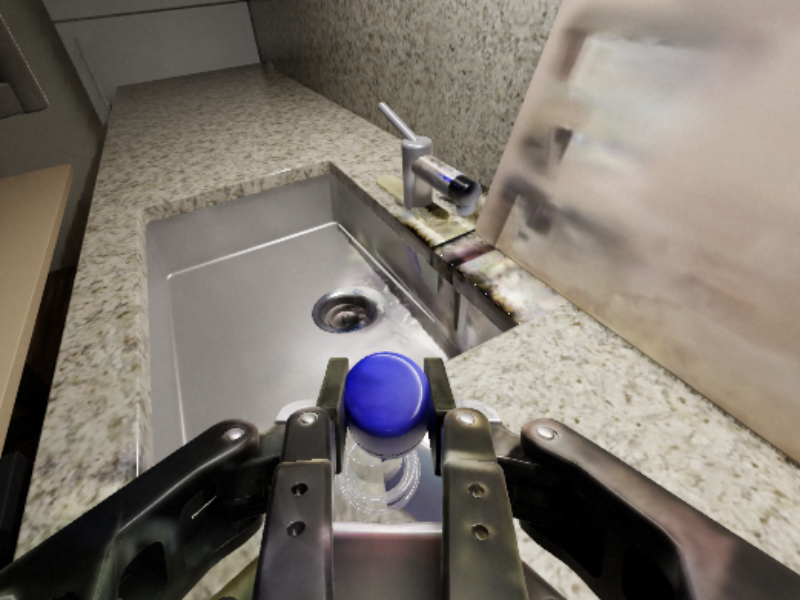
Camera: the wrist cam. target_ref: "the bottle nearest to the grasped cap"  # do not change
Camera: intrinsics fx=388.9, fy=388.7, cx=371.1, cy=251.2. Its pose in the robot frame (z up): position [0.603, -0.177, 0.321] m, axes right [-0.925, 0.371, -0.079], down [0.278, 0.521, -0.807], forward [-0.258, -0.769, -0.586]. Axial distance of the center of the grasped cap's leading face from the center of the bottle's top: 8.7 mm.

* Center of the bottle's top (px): (373, 434)
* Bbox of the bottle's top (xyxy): [340, 405, 406, 469]
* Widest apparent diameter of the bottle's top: 66 px
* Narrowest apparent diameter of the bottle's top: 63 px
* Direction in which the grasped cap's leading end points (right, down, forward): [0.07, 0.70, 0.71]
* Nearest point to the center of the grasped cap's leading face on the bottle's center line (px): (371, 422)
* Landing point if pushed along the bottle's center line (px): (389, 428)

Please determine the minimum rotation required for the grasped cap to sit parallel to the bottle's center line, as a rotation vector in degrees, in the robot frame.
[9, -3, 0]

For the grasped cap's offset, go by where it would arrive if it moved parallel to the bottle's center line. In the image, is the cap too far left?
No

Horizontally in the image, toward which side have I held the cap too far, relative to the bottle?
The right.

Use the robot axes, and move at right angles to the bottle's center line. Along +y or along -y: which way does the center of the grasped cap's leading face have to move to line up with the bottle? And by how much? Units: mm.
0.0 mm

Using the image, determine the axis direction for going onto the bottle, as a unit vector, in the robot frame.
[0.00, 0.00, -1.00]

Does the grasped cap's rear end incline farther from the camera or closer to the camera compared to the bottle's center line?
Closer

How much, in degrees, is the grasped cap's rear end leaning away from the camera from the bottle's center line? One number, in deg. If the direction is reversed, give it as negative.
-10

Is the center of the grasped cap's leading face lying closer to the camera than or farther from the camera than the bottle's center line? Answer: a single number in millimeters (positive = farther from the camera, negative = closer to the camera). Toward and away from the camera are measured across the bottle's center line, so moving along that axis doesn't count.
1.9

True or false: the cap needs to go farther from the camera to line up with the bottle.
False
